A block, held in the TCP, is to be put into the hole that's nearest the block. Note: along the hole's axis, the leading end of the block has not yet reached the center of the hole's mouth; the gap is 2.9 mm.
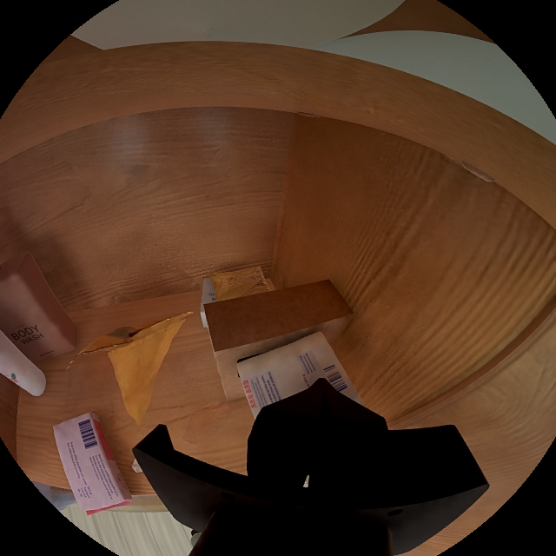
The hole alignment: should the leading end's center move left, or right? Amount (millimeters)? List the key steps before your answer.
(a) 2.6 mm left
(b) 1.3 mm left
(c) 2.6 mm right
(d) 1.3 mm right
Leading end at (280, 355), hole at (278, 358)
Gap along the axis ≈ 2.9 mm
Pushed straight in, it lands at (279, 353)
Its miss has a component of 3.0 px right
Scale that way ≈ 1.17 px/mm
Offset = 3.0 / 1.17 = 2.6 mm
=> a
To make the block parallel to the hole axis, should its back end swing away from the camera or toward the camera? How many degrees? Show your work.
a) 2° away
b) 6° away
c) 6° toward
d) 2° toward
If it were straight, the block would be seen about 68° from end-on
It's seen about 66° from end-on
Its back end leans 68 - 66 = 2° toward the camera, so its leading end points away from the camera
=> a
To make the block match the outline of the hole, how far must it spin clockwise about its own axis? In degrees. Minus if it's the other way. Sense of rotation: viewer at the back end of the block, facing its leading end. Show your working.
Across its leading end, its midline runs from (241, 370) to (318, 339)
Matched to the hole, that would run from (239, 366) to (316, 344)
So it's rolled about 13° counterclockwise
=> 13
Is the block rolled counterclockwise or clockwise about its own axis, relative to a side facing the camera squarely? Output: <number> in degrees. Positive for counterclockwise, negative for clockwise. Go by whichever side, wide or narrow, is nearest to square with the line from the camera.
-5
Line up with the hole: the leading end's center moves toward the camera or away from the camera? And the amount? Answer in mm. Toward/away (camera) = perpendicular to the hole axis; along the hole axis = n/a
Hard to tell from this view: somewhere between 7.0 mm away and 17.0 mm away. A closer look or another angle would help.
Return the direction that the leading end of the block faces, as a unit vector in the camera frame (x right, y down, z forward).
[-0.37, -0.64, 0.68]
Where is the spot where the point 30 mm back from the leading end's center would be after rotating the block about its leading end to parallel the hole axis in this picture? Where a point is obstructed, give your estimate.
(295, 387)
